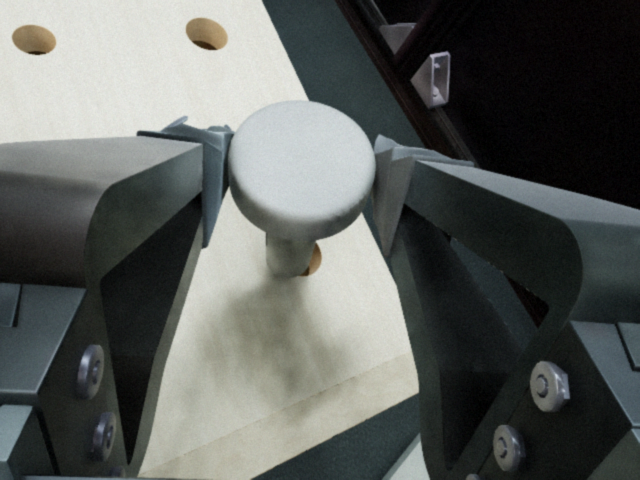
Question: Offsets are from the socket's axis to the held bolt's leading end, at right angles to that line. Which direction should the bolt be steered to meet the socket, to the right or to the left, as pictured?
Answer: It should be steered to the right.

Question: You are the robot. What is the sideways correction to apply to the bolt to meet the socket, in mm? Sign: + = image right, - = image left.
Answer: +4.9 mm

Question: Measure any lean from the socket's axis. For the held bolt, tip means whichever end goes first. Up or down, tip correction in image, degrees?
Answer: Up 2°

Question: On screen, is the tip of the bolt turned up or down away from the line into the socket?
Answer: down

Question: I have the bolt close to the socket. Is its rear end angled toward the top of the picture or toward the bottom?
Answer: Top

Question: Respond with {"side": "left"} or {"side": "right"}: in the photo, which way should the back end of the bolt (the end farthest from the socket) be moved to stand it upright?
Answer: {"side": "right"}

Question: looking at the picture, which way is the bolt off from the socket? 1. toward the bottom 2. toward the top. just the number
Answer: 1
